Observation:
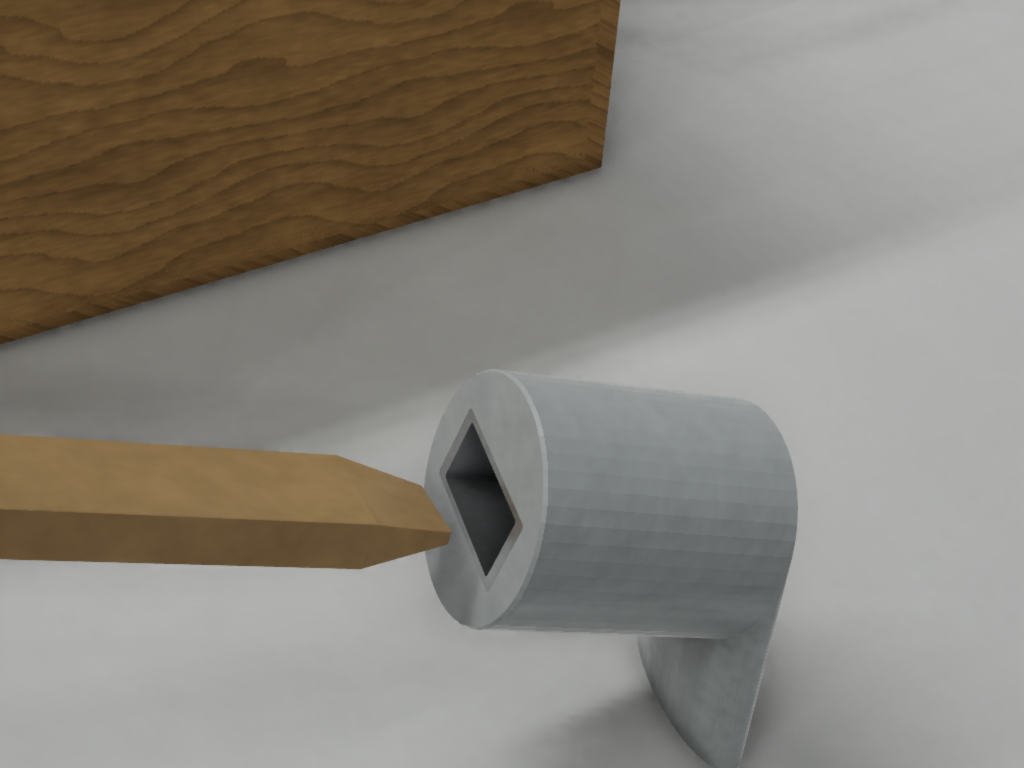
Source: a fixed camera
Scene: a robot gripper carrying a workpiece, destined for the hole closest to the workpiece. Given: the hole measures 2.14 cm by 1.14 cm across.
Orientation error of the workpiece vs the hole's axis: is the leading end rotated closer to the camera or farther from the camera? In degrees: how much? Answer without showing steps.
1° farther
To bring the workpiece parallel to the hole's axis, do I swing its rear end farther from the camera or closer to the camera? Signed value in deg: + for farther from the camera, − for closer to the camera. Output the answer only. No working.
1
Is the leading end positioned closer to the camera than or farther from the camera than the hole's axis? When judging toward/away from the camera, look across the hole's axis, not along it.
farther
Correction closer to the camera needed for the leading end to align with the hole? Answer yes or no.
yes
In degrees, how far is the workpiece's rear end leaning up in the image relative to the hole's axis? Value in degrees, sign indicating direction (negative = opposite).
-1
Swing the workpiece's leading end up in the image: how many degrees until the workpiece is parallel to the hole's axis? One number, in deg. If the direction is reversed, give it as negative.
-1
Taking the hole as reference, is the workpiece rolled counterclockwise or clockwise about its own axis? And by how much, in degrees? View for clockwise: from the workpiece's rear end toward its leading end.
11° counterclockwise
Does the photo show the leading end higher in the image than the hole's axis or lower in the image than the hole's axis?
lower
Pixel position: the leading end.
(435, 514)
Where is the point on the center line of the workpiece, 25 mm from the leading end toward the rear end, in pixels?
(276, 507)
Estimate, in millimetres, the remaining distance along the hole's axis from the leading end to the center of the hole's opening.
6 mm
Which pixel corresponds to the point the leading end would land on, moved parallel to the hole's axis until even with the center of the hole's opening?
(469, 517)
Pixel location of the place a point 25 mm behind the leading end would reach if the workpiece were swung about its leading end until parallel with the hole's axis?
(275, 503)
